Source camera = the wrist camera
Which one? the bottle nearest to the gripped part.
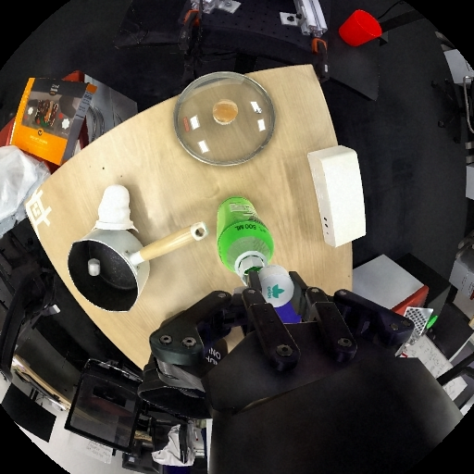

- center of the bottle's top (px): [254, 276]
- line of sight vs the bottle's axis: 35°

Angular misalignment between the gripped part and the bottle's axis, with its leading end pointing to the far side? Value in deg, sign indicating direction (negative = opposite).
11

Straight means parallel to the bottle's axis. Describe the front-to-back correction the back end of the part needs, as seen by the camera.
Leaning away from the camera
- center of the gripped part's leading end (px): [271, 280]
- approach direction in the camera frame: [-0.08, -0.38, 0.92]
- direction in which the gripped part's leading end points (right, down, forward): [0.01, -0.22, 0.98]
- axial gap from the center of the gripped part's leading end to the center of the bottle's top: 9.2 mm
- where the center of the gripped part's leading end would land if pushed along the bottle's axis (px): [269, 274]
